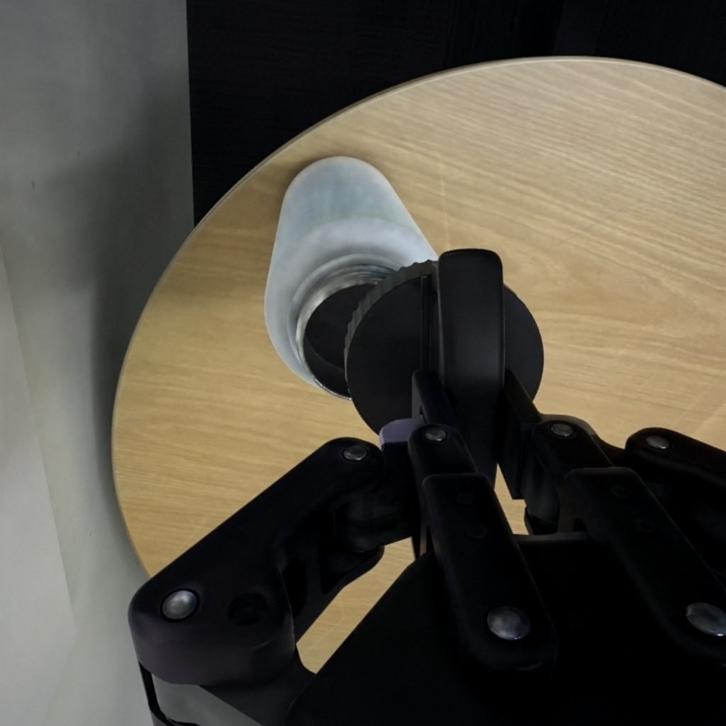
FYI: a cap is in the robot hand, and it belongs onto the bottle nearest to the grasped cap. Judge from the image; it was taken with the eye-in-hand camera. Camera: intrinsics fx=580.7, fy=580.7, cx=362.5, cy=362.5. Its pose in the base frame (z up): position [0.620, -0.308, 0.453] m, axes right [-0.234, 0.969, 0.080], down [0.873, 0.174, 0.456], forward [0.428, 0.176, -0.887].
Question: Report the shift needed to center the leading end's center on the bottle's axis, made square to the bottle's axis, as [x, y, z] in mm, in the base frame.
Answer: [16.0, -21.1, 0.0]
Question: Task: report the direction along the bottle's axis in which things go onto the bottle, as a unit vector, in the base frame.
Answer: [0.00, 0.00, -1.00]
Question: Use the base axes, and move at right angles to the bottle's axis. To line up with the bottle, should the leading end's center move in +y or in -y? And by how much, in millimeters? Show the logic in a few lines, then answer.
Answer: Move right ≈ -26.3 mm, along [-0.51, 0.86, 0.00]
Move away from the camera ≈ 3.0 mm, along [0.86, 0.51, 0.00]
y: -26.3 × 0.86 + 3.0 × 0.51 = -21.1 mm
Answer: -y, 21.1 mm
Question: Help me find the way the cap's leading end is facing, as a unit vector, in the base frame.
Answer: [0.10, 0.07, -0.99]
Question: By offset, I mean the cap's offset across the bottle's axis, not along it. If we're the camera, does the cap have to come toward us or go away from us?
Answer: away from us
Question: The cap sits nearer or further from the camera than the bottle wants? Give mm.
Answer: Nearer, 3.0 mm.
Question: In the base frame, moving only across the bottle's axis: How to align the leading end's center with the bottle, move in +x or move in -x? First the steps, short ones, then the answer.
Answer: Move right ≈ -26.3 mm, along [-0.51, 0.86, 0.00]
Move away from the camera ≈ 3.0 mm, along [0.86, 0.51, 0.00]
x: -26.3 × -0.51 + 3.0 × 0.86 = 16.0 mm
Answer: +x
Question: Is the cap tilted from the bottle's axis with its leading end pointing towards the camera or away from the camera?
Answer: Away
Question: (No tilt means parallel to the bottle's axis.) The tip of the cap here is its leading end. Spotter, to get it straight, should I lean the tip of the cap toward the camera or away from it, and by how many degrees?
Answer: Toward the camera, 7°
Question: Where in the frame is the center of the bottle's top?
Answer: (365,344)
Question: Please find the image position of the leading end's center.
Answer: (436,349)
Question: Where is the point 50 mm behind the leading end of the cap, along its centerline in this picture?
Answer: (462,405)
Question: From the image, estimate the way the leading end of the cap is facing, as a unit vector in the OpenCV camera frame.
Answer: [-0.03, -0.35, 0.94]
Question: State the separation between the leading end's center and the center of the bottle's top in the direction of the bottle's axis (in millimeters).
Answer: 28.7 mm
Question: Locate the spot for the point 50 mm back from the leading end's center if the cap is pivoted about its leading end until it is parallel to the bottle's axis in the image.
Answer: (468,422)
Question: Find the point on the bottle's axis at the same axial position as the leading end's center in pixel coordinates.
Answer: (371,377)
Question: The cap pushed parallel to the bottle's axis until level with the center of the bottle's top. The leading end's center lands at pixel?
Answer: (423,320)
